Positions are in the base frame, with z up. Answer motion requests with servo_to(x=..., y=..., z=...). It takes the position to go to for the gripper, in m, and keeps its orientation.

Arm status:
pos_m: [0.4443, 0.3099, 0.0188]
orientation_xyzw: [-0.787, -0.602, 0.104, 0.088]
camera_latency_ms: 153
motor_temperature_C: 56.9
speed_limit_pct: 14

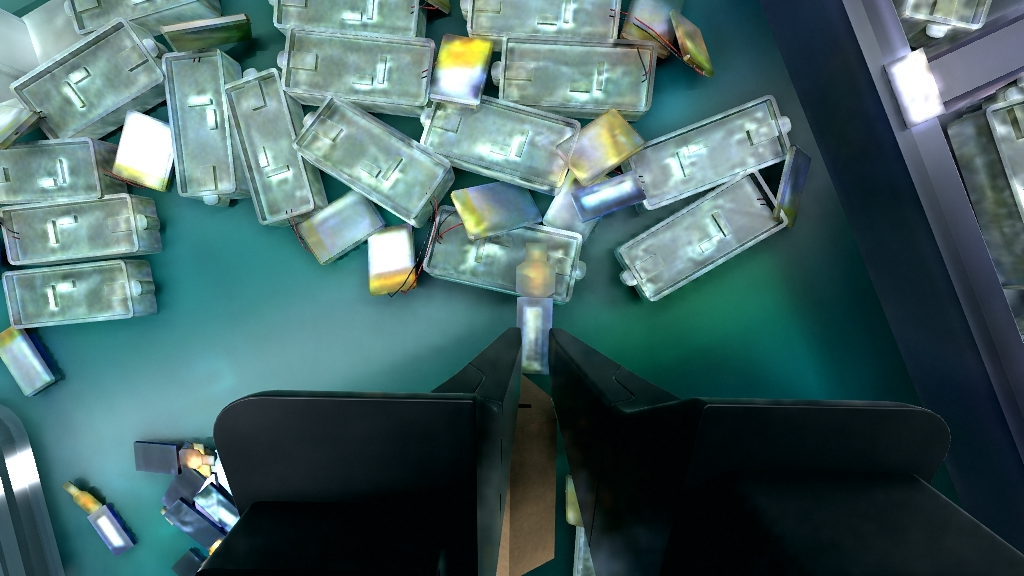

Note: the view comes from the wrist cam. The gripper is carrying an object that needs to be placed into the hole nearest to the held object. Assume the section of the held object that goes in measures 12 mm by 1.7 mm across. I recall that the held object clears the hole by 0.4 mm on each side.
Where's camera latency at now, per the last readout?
153 ms
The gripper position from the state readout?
[0.4443, 0.3099, 0.0188]
